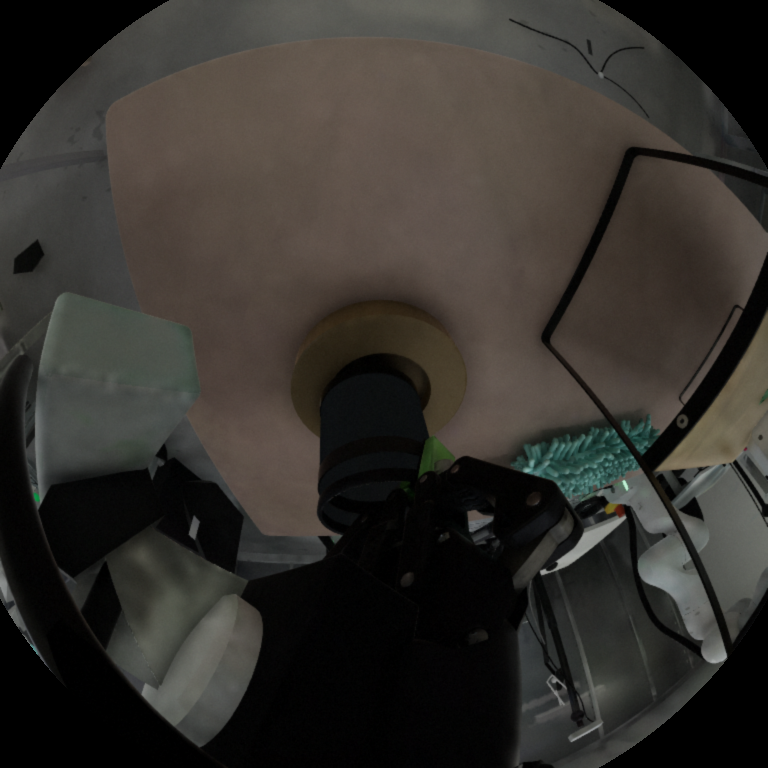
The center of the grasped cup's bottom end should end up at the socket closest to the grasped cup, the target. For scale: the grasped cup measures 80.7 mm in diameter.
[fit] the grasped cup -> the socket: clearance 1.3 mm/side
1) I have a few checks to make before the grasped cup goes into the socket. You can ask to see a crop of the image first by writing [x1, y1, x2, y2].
[270, 300, 490, 520]
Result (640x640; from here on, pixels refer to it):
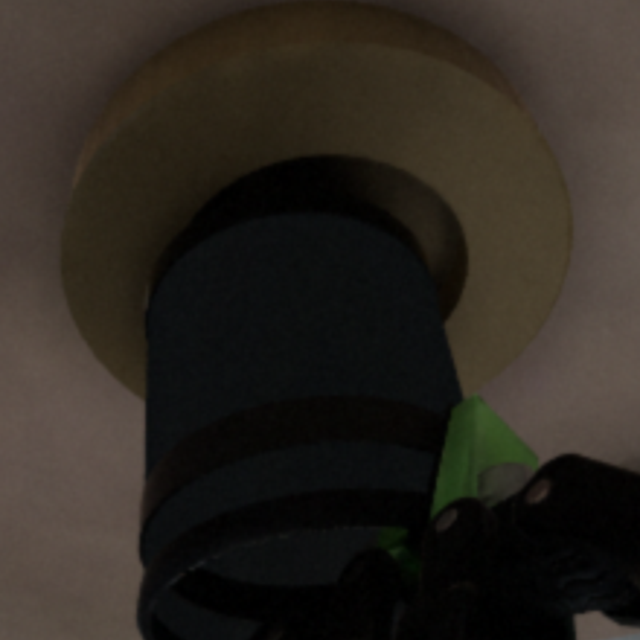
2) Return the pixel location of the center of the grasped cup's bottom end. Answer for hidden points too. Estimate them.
(290, 303)
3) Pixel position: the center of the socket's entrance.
(321, 281)
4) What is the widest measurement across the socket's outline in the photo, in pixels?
298
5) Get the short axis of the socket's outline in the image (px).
225
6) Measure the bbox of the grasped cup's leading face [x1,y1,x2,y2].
[144, 185, 433, 399]
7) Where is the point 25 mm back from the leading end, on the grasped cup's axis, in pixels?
(298, 369)
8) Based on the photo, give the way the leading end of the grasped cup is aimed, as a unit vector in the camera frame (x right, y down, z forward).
[-0.12, -0.63, 0.77]
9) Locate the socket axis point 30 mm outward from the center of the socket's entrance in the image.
(332, 357)
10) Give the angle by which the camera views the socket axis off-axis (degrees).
41
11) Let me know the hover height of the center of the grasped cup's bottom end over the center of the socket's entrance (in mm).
4.2
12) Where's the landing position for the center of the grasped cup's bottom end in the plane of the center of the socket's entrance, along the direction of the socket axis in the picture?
(289, 293)
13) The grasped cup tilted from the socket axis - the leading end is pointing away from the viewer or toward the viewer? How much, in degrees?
1 deg toward
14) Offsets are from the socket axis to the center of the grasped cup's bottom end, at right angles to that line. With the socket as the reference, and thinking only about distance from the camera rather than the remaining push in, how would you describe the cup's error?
Further from the camera than the target
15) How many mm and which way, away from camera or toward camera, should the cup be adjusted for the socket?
3.4 mm toward the camera.
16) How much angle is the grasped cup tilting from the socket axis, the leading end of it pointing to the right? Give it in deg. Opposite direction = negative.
-1
